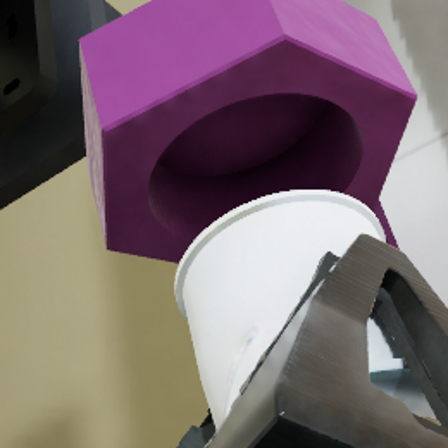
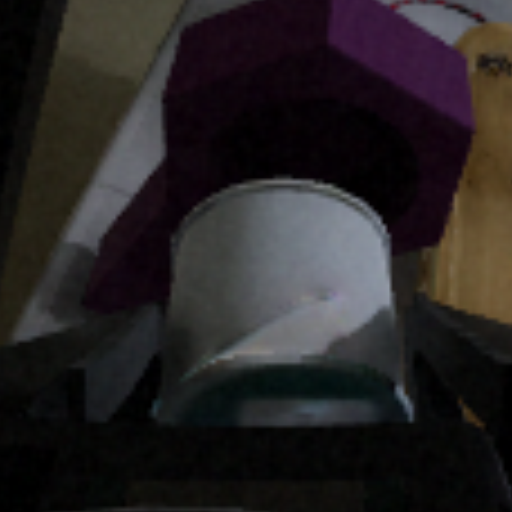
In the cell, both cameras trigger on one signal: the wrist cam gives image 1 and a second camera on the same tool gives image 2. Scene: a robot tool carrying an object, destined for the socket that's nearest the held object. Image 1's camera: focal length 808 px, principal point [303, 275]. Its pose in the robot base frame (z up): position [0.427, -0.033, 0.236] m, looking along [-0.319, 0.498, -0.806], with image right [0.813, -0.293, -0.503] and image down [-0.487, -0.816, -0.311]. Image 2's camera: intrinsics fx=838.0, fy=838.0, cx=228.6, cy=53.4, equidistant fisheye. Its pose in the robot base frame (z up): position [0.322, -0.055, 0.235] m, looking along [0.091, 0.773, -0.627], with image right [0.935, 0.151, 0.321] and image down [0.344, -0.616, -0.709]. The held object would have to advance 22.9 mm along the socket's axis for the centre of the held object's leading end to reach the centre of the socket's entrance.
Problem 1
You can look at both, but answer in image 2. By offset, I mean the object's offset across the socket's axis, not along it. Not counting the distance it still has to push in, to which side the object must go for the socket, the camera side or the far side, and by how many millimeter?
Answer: To the camera side, 2.2 mm.
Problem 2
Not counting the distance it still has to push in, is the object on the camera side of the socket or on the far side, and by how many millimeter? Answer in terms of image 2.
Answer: On the far side, 2.2 mm.
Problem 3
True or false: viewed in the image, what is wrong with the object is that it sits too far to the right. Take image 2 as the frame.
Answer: False
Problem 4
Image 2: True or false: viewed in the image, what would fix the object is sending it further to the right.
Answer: True
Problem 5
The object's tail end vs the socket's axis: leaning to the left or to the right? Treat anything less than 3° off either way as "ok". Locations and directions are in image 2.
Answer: right
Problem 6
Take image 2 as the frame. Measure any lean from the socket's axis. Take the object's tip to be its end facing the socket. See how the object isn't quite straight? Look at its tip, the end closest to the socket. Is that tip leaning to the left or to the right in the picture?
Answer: Left
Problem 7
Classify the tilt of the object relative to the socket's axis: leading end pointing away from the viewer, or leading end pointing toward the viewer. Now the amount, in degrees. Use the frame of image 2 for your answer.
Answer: 5° away
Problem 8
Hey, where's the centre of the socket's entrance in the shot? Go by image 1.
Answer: [258, 177]
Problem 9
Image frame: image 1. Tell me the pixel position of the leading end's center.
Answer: [281, 269]
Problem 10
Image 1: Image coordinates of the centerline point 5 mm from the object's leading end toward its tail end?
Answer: [287, 286]
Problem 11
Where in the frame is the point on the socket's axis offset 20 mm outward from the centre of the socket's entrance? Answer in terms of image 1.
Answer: [283, 244]
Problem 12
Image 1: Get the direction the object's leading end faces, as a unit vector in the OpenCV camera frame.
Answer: [-0.29, -0.73, 0.61]
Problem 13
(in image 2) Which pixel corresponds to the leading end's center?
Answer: [280, 258]
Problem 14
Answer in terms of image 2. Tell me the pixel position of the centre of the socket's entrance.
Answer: [311, 179]
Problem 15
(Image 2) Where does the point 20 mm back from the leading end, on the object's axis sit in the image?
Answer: [281, 329]
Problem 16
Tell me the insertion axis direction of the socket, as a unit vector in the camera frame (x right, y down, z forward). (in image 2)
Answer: [0.14, -0.62, 0.77]
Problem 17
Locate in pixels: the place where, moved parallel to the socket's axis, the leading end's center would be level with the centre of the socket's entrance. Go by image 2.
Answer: [289, 183]
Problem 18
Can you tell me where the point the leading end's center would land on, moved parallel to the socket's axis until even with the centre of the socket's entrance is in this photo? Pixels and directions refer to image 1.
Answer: [253, 192]
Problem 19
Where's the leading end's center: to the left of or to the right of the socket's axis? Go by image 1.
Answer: left
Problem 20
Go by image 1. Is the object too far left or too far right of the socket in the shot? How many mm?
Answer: Left, 2.4 mm
